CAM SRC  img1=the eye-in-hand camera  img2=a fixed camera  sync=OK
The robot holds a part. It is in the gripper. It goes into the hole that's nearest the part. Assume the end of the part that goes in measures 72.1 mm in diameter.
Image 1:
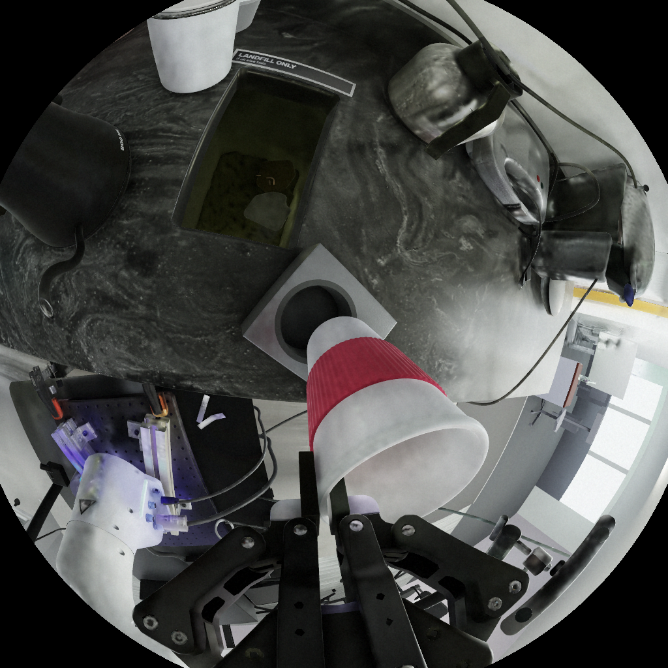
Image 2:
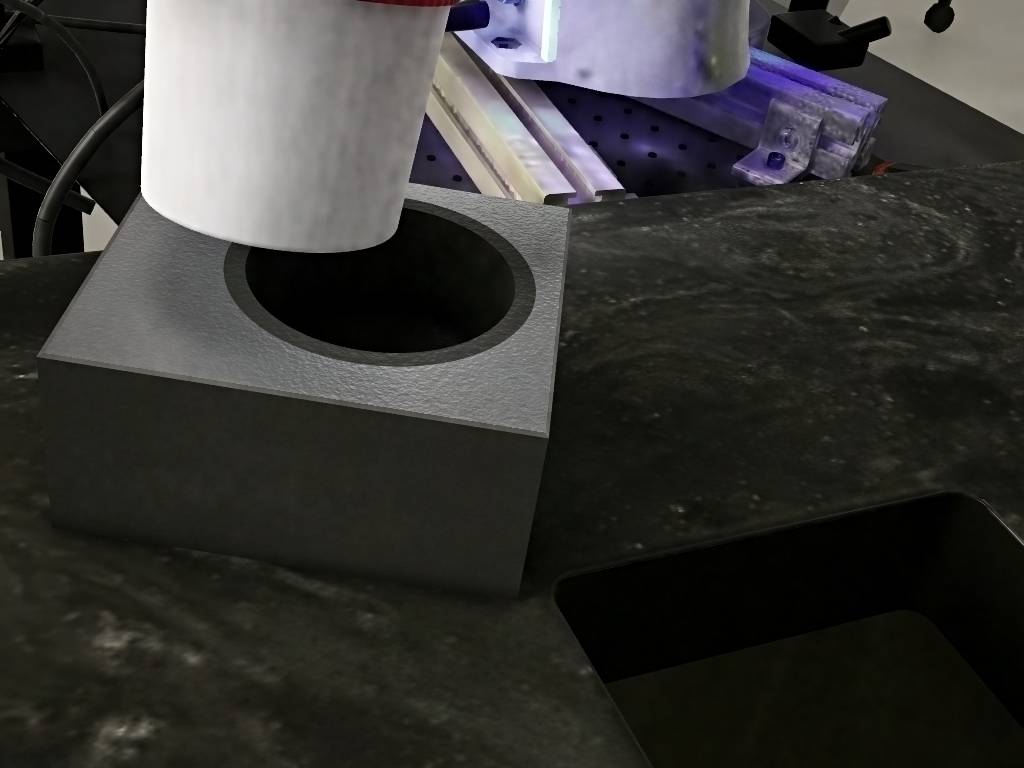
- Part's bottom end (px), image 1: (341, 349)
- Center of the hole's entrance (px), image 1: (318, 323)
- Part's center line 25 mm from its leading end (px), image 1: (347, 361)
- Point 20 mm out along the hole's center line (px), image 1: (325, 327)
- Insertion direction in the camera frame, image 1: [-0.37, -0.22, 0.90]
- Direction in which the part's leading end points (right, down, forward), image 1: [-0.18, -0.37, 0.91]
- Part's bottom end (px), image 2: (271, 209)
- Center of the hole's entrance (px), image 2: (382, 273)
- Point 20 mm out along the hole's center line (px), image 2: (388, 209)
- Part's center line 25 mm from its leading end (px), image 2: (283, 118)
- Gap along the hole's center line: 11.3 mm
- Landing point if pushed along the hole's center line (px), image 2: (270, 245)
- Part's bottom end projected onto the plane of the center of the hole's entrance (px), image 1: (337, 346)
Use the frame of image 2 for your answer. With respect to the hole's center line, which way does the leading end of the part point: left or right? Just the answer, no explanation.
Left
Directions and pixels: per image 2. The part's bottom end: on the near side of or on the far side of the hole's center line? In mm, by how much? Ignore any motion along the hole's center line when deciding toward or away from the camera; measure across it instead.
9.9 mm to the far side
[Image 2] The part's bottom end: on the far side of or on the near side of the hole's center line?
Far side
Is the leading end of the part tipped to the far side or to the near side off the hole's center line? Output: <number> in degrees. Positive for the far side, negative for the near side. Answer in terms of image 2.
-13
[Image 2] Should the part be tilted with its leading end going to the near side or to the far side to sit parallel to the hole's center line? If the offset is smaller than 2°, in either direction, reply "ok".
Far side
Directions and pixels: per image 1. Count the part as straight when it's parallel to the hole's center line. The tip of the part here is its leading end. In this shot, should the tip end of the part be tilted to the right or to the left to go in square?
It should be tilted to the left.
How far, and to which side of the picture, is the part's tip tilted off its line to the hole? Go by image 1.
11° to the right
